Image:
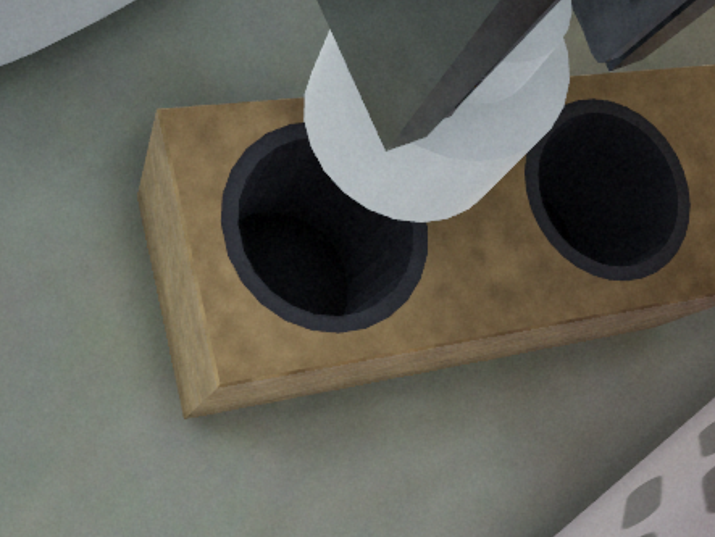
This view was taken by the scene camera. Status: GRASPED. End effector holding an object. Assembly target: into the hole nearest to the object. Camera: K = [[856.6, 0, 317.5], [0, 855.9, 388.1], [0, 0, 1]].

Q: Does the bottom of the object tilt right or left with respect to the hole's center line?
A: right
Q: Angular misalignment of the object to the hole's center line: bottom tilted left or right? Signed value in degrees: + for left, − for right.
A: -3
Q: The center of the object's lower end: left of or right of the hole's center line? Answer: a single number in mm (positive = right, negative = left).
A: 2
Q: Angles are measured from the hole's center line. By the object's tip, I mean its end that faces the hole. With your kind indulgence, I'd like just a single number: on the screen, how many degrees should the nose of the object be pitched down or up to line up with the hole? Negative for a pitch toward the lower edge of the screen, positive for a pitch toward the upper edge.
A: +5°
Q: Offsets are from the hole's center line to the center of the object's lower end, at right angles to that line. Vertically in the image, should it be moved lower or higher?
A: Lower
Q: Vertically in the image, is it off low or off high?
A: High
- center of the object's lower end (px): [405, 125]
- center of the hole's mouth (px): [328, 225]
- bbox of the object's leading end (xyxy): [303, 32, 503, 222]
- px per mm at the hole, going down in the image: 6.5
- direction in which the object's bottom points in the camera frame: [-0.24, 0.25, 0.94]
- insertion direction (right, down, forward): [-0.28, 0.16, 0.95]
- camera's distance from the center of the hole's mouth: 12.7 cm
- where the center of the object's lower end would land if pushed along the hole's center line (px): [338, 205]
